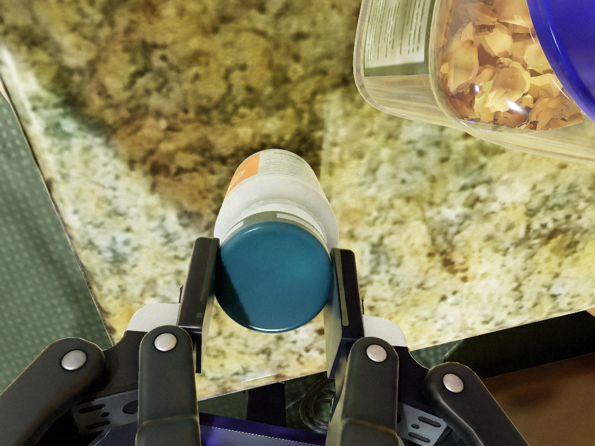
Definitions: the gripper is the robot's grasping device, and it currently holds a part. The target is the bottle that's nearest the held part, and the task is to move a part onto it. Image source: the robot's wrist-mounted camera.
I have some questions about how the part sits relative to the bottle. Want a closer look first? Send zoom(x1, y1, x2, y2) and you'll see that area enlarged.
zoom(160, 190, 360, 390)
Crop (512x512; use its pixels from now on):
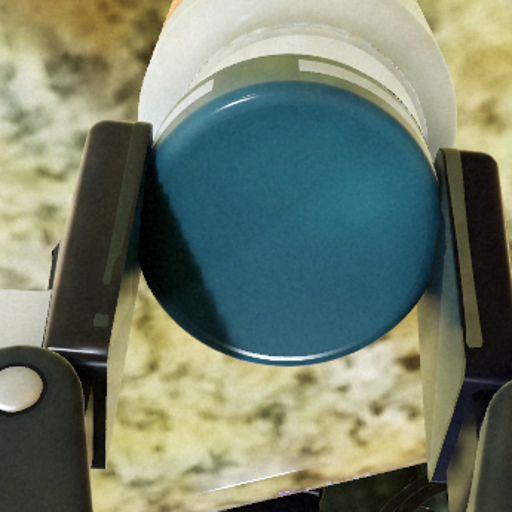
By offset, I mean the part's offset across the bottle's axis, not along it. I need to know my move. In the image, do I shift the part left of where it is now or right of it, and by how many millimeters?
Right of it, 1.7 mm
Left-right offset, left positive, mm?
1.7 mm
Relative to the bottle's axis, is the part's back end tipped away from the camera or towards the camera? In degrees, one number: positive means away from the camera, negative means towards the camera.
0.0
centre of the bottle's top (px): (301, 185)
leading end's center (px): (289, 190)
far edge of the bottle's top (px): (305, 304)
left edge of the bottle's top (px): (167, 190)
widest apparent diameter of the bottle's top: 265 px
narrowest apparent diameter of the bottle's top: 243 px
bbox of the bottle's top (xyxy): [167, 58, 432, 303]
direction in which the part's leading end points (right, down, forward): [-0.06, -0.31, 0.95]
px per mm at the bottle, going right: 7.3
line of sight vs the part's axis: 23.2°
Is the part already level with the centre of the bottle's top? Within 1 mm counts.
no
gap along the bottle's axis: 2.7 mm
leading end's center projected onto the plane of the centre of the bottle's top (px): (289, 182)
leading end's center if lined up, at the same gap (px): (302, 193)
